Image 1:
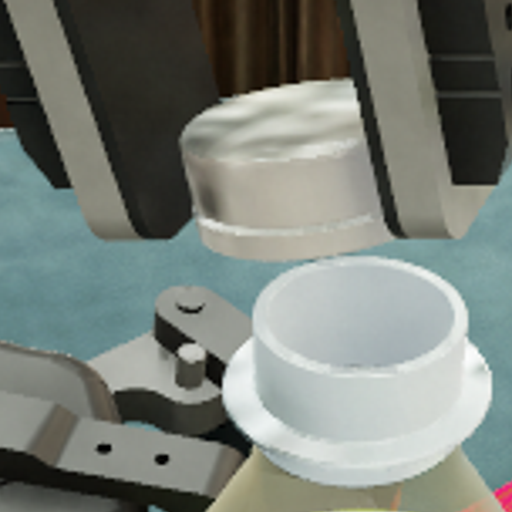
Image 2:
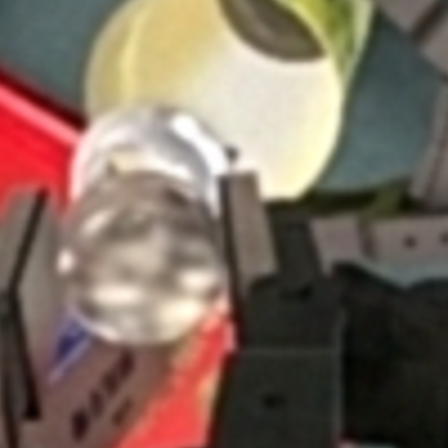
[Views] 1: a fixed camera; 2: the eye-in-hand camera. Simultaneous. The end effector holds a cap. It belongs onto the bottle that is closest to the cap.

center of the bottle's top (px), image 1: (362, 311)
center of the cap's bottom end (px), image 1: (326, 212)
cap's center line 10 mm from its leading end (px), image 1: (309, 132)
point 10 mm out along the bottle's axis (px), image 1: (364, 244)
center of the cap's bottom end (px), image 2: (141, 240)
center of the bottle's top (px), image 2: (135, 206)
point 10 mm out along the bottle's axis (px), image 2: (118, 228)
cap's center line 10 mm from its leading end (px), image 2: (140, 272)
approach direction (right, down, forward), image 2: [0.26, -0.25, 0.93]
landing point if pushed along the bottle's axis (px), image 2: (161, 211)
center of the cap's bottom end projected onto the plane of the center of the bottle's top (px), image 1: (325, 298)

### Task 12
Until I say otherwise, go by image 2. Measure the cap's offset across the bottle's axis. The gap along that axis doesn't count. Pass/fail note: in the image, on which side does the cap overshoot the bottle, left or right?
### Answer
Right

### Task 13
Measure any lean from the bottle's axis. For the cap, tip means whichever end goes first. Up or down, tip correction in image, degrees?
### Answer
Down 6°

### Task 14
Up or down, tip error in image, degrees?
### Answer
Up 6°

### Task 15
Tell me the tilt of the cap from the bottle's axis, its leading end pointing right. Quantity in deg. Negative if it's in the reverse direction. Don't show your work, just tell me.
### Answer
-16

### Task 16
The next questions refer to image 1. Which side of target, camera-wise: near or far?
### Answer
Far.
